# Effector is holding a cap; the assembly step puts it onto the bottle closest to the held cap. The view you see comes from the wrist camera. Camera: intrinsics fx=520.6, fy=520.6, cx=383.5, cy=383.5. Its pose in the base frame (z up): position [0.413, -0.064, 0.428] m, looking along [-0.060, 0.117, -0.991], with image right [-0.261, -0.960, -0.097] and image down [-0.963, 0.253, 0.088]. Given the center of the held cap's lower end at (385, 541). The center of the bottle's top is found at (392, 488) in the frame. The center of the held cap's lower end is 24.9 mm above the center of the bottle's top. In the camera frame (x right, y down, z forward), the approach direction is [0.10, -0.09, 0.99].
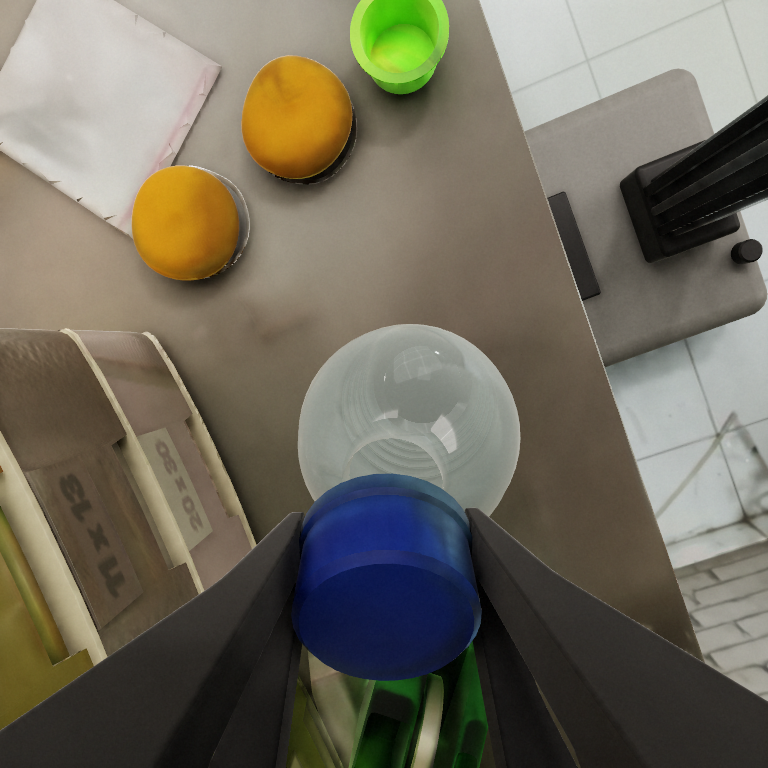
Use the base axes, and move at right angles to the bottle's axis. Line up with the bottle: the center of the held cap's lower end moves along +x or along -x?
+x
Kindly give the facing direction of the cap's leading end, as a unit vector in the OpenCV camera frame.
[0.00, -0.47, 0.88]
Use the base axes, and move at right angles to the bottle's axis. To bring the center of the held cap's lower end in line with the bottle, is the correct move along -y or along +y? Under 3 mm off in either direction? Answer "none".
none
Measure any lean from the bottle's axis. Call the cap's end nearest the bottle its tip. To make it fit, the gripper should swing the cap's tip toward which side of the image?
Right
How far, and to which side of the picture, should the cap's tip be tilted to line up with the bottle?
11° to the right
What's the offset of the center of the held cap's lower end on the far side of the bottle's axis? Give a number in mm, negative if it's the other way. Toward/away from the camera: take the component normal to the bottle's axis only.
+4
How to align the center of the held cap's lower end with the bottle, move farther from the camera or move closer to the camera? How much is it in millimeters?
Closer, 4 mm
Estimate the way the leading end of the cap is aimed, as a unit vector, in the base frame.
[0.40, -0.01, -0.92]
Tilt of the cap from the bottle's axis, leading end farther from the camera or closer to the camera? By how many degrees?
Closer, 21 degrees
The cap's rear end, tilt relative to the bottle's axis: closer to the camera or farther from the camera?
Farther
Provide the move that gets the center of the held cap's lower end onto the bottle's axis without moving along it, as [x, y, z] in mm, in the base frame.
[4.0, -0.3, 0.0]
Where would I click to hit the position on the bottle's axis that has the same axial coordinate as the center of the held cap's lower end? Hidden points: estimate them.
(382, 523)
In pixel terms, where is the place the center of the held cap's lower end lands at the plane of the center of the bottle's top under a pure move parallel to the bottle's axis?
(395, 504)
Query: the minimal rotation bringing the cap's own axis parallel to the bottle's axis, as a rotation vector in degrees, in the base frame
[1, 24, 0]
